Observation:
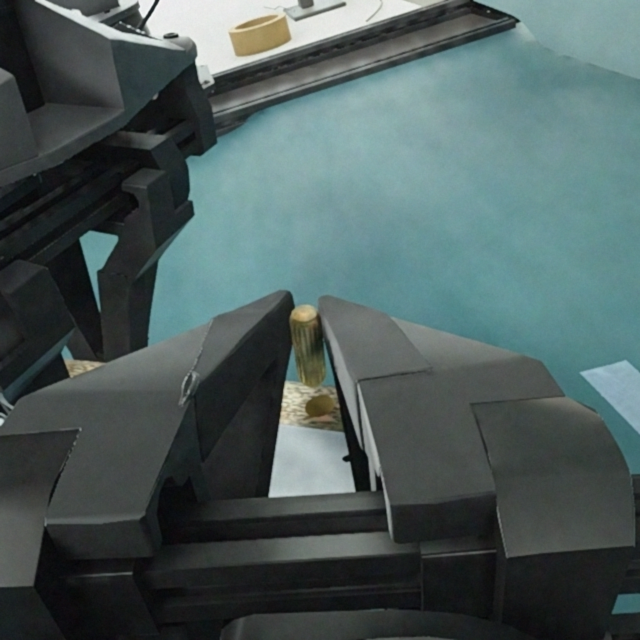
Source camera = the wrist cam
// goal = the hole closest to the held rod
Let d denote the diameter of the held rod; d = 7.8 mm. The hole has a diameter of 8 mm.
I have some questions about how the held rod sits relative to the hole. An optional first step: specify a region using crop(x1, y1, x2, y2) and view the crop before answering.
crop(190, 260, 390, 460)
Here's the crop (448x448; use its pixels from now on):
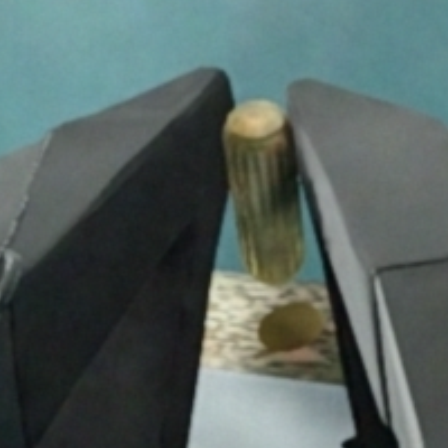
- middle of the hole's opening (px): [290, 327]
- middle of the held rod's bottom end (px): [275, 268]
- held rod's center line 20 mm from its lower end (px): [260, 148]
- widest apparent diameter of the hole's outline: 69 px
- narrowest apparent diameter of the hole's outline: 47 px
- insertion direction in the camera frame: [0.24, 0.78, 0.57]
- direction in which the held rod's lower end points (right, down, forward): [0.08, 0.72, 0.68]
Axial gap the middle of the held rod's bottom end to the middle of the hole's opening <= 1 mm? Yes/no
no
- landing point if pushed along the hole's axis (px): [283, 291]
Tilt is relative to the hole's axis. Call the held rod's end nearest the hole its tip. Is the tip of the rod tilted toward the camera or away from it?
away
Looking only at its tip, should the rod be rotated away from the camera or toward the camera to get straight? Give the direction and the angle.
Toward the camera, 9°
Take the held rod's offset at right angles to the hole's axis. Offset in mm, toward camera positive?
-6.5 mm
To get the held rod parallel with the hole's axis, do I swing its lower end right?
yes
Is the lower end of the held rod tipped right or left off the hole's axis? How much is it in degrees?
left, 8°
